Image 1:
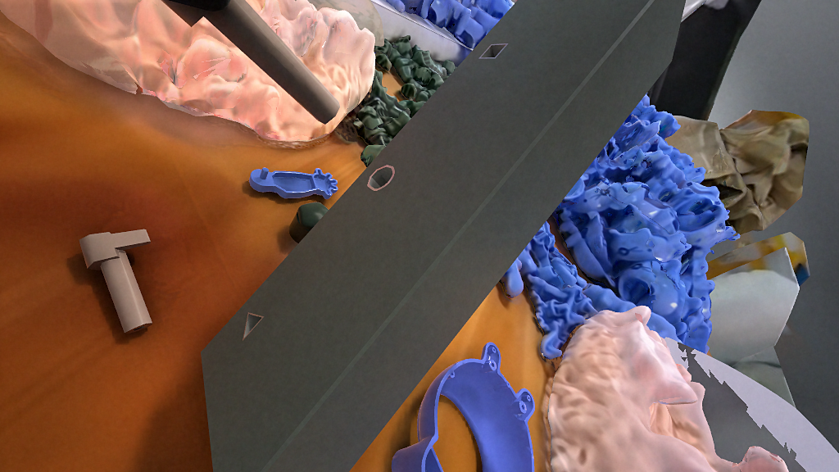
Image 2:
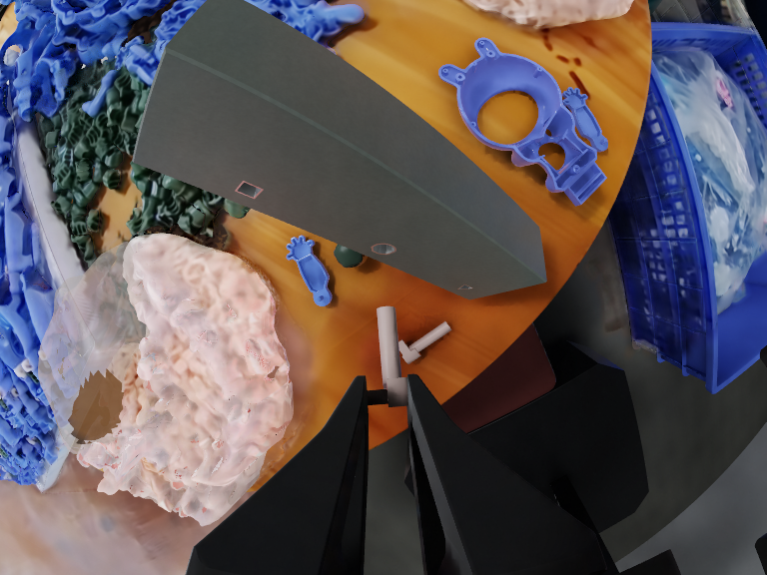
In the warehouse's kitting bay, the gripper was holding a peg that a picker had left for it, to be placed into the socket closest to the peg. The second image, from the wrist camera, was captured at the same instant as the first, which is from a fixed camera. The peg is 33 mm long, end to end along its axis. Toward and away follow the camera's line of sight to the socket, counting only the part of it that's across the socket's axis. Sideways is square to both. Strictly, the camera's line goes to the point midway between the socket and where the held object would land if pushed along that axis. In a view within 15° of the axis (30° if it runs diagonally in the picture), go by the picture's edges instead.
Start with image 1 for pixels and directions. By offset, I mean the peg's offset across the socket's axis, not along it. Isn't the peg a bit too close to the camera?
Yes
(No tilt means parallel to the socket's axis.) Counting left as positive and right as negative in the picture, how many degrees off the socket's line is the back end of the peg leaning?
4.7°
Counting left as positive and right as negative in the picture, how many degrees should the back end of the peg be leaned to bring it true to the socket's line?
-4.7°
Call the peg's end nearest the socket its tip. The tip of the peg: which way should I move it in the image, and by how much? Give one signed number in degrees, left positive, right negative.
4.7°
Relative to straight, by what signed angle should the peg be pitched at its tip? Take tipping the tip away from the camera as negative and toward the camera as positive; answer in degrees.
+5.7°
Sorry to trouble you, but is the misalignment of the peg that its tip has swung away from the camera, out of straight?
Yes
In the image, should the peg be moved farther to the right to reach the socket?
No
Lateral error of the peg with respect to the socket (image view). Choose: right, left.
Right
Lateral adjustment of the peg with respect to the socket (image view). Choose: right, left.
Left
